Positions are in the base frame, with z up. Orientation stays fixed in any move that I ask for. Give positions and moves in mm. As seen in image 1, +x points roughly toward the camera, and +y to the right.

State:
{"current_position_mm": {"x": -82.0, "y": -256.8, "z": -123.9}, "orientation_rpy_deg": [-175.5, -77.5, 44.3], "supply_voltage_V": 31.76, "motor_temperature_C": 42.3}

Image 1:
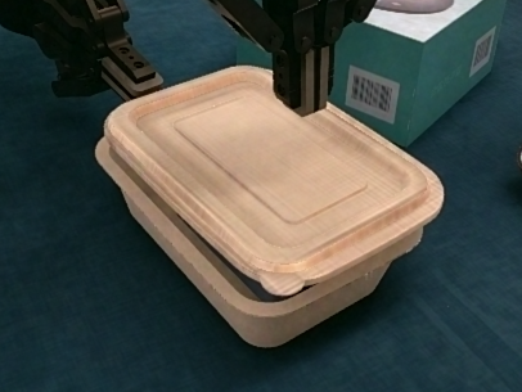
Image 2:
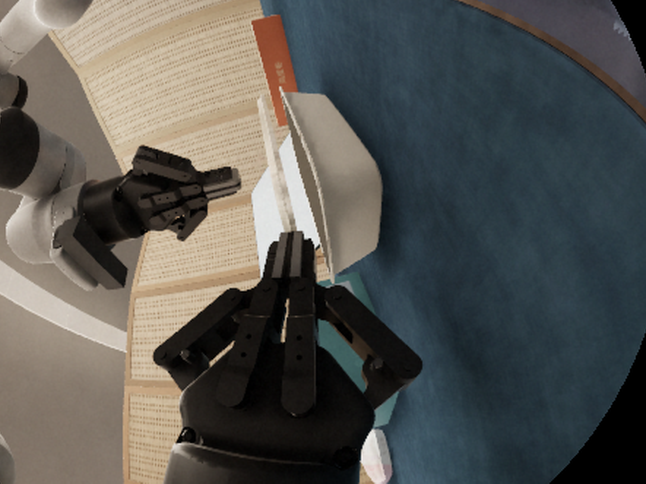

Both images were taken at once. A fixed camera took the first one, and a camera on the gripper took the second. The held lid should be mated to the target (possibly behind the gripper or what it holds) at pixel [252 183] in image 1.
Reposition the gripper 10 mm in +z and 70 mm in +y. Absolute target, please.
{"x": -82.0, "y": -186.8, "z": -113.9}

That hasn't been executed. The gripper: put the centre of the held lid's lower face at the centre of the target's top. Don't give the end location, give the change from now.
{"x": -0.9, "y": -7.1, "z": -18.8}
